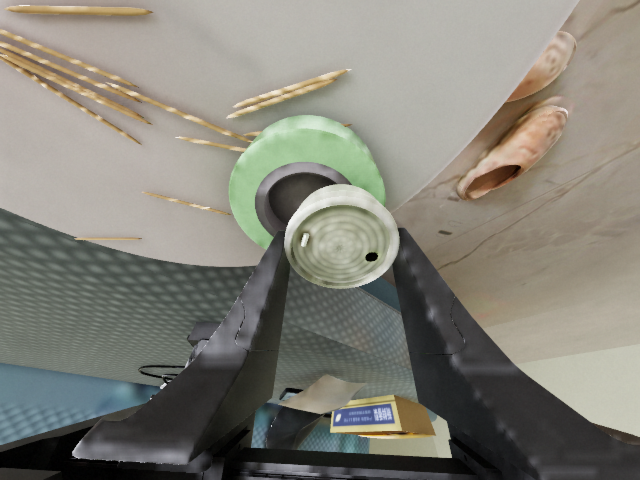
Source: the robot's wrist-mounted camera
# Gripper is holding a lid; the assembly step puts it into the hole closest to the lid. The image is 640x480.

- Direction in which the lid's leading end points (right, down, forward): [0.04, -0.57, 0.82]
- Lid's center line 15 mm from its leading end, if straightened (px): [340, 248]
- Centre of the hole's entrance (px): [307, 213]

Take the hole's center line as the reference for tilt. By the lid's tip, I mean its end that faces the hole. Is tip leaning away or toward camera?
away

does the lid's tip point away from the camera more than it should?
yes
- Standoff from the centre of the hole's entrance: 18 mm

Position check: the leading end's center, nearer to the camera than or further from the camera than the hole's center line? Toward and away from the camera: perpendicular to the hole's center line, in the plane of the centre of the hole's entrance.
Nearer

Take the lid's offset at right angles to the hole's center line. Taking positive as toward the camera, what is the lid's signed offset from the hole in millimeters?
+4 mm
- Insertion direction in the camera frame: [0.02, -0.69, 0.72]
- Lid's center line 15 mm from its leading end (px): [340, 244]
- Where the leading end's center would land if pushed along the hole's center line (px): [337, 208]
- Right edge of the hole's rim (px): [350, 214]
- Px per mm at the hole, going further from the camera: 1.3
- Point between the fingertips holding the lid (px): [338, 233]
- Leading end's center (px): [339, 227]
